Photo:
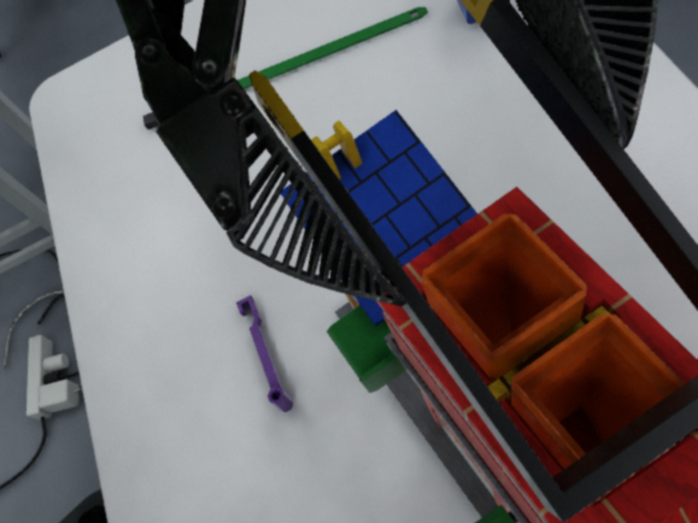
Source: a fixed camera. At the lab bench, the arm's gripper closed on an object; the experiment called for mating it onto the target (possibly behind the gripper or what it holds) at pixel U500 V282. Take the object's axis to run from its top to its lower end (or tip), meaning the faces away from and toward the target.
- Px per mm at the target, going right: 3.0
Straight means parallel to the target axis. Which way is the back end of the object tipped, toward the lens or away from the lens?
Toward the lens
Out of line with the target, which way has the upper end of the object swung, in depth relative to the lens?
Toward the lens
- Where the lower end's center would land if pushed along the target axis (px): (496, 268)
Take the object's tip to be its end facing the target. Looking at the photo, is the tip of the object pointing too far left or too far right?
It's pointing too far left.
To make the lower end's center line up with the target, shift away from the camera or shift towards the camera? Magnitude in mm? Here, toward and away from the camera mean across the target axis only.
Towards, 5.3 mm
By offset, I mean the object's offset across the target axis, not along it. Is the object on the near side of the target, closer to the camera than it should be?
No
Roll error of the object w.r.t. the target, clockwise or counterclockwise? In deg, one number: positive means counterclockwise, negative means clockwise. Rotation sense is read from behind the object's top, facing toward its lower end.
0
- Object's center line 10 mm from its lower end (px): (503, 216)
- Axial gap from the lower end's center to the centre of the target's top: 32.9 mm
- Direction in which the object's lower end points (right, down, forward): [0.04, 0.09, 0.99]
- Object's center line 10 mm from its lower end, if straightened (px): (493, 206)
